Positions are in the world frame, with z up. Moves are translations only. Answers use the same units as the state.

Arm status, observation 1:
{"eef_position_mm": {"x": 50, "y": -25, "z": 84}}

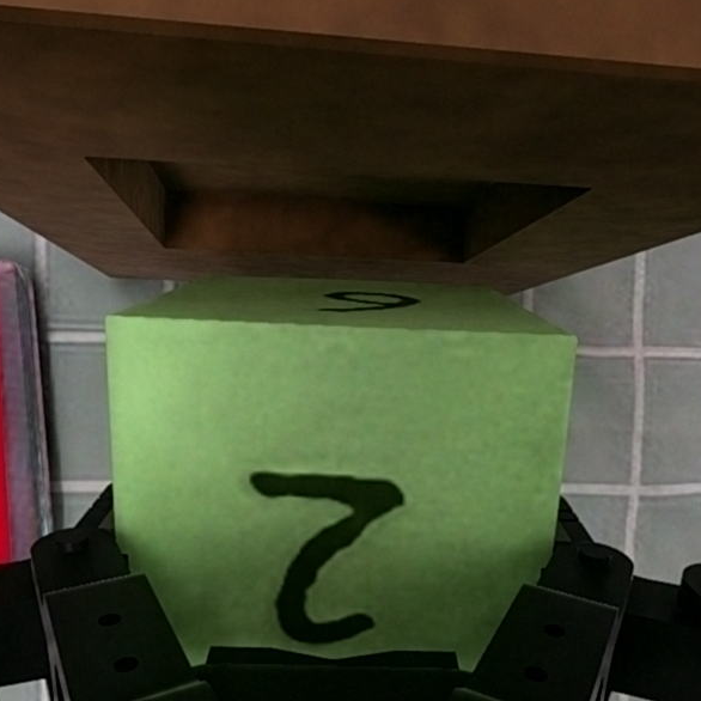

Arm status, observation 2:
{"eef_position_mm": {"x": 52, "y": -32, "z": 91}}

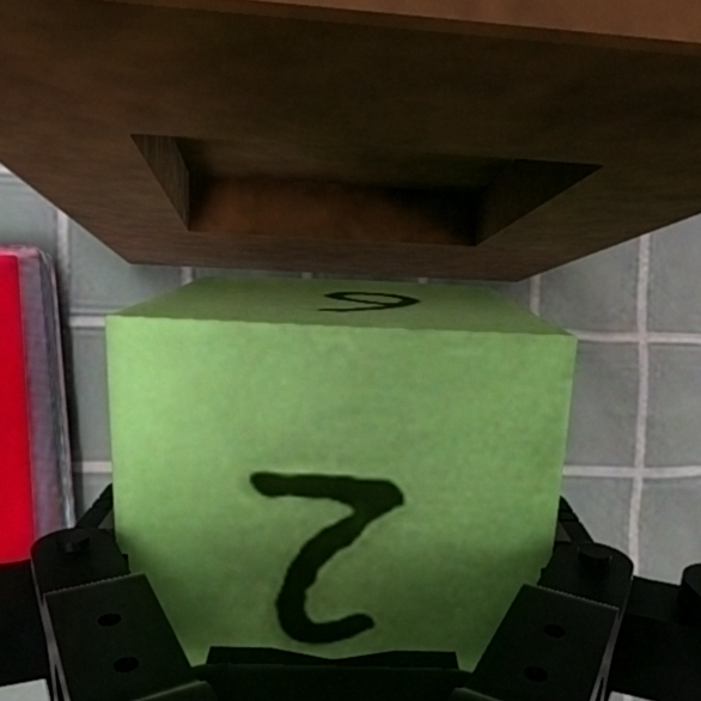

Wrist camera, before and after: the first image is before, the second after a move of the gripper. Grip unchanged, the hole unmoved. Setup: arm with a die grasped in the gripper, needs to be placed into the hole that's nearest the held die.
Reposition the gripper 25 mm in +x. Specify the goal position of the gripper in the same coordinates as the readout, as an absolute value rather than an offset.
{"x": 77, "y": -32, "z": 91}
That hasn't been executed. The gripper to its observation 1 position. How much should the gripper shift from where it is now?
{"x": -2, "y": 7, "z": -7}
